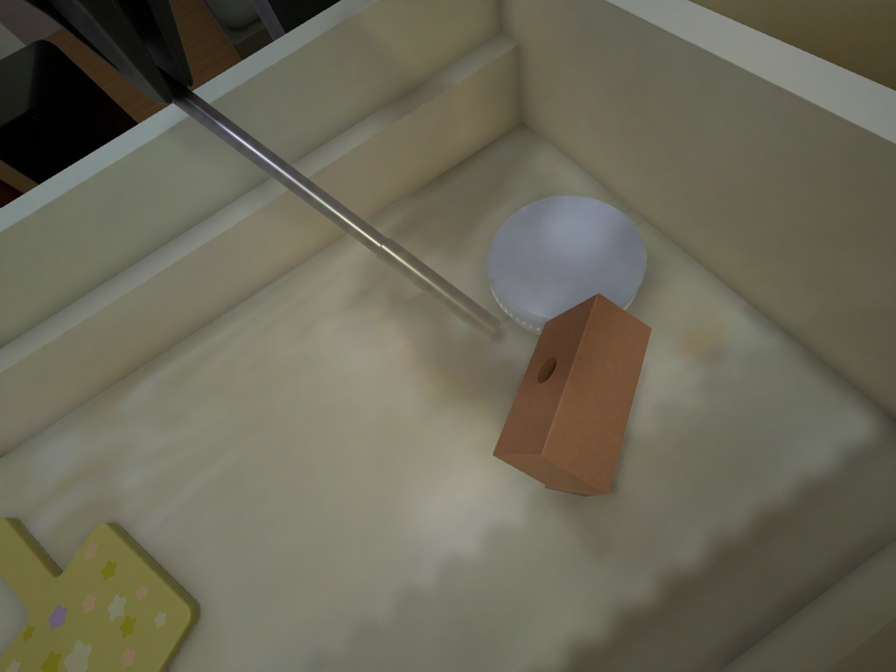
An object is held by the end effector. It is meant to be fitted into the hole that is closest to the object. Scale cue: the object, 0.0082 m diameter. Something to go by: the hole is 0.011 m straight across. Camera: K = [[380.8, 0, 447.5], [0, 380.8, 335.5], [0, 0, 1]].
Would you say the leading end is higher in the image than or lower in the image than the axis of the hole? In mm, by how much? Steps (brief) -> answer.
Leading end at (494, 330), hole at (546, 370)
Gap along the axis ≈ 24.4 mm
Pushed straight in, it lands at (547, 363)
Its miss has a component of 6.1 px up in the image
Scale that way ≈ 2.69 px/mm
Offset = 6.1 / 2.69 = 2.3 mm
Answer: 2.3 mm higher

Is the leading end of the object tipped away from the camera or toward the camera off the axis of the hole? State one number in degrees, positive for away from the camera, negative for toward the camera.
-3

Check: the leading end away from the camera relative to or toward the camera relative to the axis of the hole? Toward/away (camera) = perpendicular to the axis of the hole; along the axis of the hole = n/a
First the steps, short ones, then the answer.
Leading end at (494, 330), hole at (546, 370)
Gap along the axis ≈ 24.4 mm
Pushed straight in, it lands at (547, 363)
Its miss has a component of 2.7 px away from the camera
Scale that way ≈ 1.1 px/mm
Offset = 2.7 / 1.1 = 2.5 mm
Answer: Away

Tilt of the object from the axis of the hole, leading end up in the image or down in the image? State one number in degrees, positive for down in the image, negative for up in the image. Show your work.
Leading end at (494, 330)
50 mm back along its center line: (382, 246)
If it were straight, that would be at (374, 256)
The difference has a component of 12.5 px up in the image
At about 2.87 px/mm, that's 12.5 / 2.87 = 4.4 mm
Its tail end leans asin(4.4 / 50) = 5° that way, so its leading end points down in the image
Answer: 5
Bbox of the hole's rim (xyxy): [537, 357, 556, 383]
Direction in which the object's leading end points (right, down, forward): [0.80, 0.59, 0.10]
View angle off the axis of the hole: 67°
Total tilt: 6°
